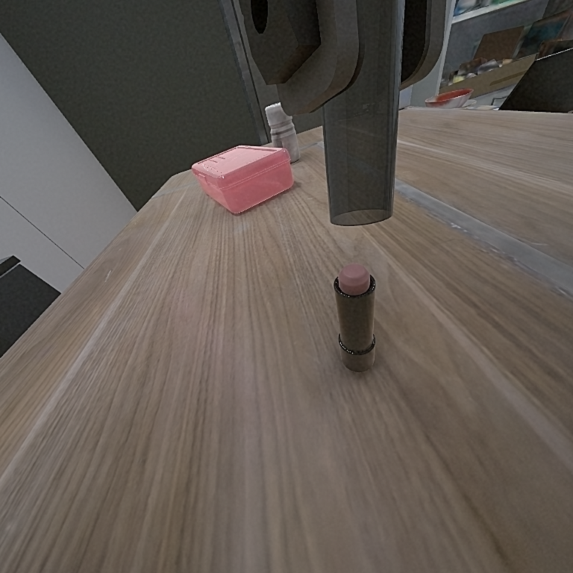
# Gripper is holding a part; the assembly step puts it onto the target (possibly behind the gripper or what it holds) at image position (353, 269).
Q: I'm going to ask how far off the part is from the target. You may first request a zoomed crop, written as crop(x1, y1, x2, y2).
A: crop(240, 80, 510, 350)
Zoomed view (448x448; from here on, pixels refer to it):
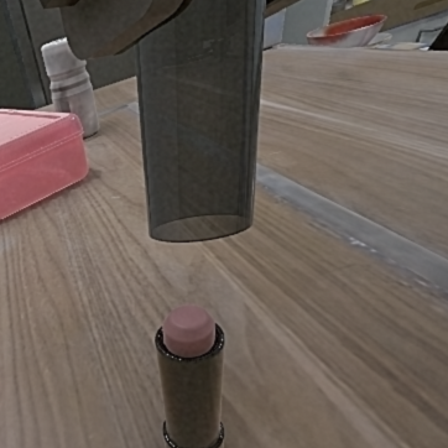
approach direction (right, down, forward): [0.24, 0.70, 0.67]
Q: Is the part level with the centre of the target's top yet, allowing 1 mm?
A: no
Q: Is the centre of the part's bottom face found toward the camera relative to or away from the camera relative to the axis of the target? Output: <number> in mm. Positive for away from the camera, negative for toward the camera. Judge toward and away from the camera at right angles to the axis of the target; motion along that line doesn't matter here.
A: 2
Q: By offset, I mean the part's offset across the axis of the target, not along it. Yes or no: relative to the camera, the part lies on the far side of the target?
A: Yes
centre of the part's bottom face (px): (198, 227)
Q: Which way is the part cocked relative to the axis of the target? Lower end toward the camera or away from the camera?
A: toward
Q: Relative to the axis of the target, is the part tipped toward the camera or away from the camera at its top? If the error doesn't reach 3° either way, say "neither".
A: away
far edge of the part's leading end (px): (197, 216)
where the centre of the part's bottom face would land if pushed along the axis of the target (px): (199, 307)
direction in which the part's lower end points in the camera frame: [0.19, 0.85, 0.49]
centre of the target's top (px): (187, 315)
